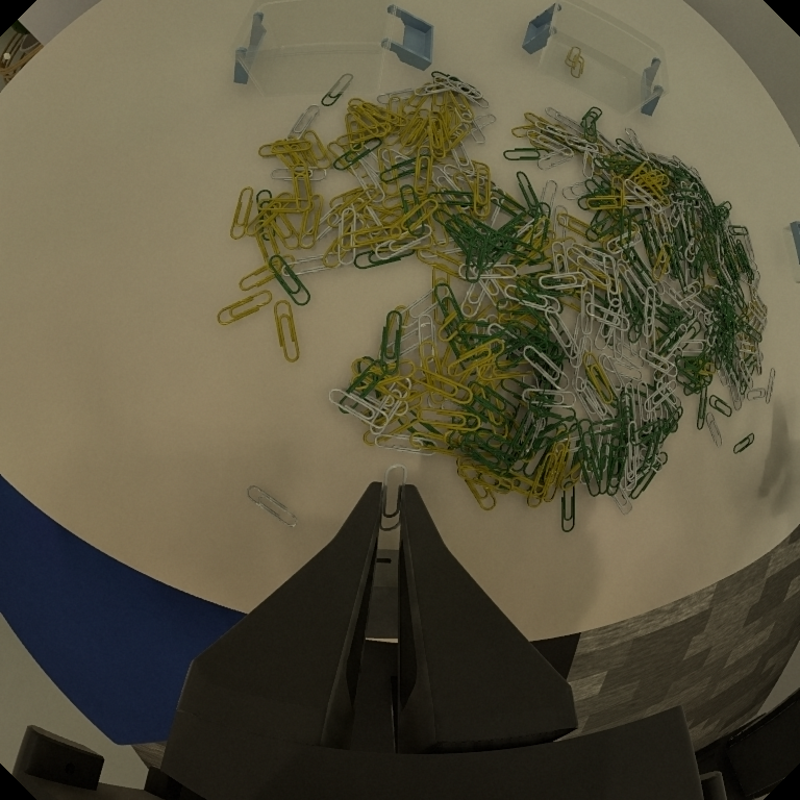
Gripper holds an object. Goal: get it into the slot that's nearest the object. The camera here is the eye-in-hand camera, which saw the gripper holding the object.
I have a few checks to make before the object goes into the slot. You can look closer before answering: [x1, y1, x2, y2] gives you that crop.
[260, 420, 450, 610]
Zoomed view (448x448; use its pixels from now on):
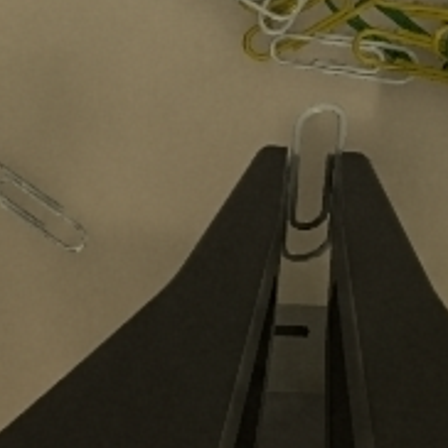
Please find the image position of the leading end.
(305, 260)
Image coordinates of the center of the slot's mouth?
(279, 330)
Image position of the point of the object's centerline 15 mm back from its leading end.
(310, 187)
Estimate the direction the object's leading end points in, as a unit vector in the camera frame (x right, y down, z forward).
[-0.07, 0.85, 0.52]
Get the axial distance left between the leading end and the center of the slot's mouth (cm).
2.3
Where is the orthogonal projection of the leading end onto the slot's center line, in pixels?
(285, 222)
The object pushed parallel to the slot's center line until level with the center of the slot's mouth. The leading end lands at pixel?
(297, 368)
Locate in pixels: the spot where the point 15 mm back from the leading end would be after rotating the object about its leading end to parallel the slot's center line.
(311, 174)
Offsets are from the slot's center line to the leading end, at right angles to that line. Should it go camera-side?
No.
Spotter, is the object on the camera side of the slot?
Yes
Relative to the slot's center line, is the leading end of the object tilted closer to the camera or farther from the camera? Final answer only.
farther
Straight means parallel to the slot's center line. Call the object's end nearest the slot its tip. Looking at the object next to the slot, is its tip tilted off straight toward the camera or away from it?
Its tip is tilted off away from the camera.
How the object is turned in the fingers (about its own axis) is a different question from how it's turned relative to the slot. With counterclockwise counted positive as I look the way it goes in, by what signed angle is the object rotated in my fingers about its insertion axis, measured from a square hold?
21°
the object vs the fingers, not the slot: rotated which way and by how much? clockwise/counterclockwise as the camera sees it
counterclockwise, 21°
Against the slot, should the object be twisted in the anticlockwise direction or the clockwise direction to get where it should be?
clockwise
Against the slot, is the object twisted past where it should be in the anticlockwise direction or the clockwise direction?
anticlockwise
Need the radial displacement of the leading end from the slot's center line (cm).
0.9
